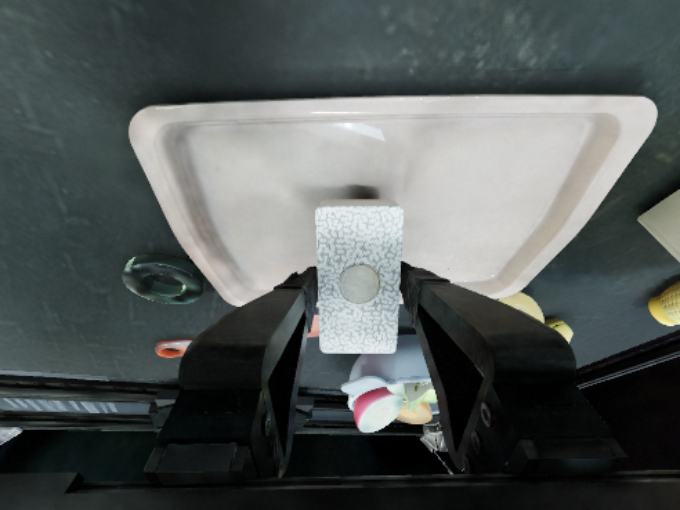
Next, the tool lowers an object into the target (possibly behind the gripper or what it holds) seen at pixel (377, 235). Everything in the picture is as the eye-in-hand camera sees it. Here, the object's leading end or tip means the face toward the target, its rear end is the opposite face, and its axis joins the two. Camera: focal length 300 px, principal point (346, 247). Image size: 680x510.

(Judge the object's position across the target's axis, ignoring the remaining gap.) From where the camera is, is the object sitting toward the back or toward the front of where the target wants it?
front
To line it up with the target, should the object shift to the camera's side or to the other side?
the other side
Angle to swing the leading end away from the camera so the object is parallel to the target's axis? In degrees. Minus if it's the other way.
-33
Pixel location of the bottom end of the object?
(357, 268)
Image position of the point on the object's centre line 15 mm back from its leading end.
(358, 280)
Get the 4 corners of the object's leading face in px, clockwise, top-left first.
(320, 199), (396, 199), (390, 329), (324, 329)
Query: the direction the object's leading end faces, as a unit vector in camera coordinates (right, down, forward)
[0.01, -0.28, 0.96]
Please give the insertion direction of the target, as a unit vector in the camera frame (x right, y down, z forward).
[-0.05, -0.76, 0.65]
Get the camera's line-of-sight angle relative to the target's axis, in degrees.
48
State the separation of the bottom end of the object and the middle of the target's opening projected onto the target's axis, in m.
0.024
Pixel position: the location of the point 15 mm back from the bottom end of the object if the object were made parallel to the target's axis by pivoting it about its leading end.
(360, 294)
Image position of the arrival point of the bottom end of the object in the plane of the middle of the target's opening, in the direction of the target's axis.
(354, 235)
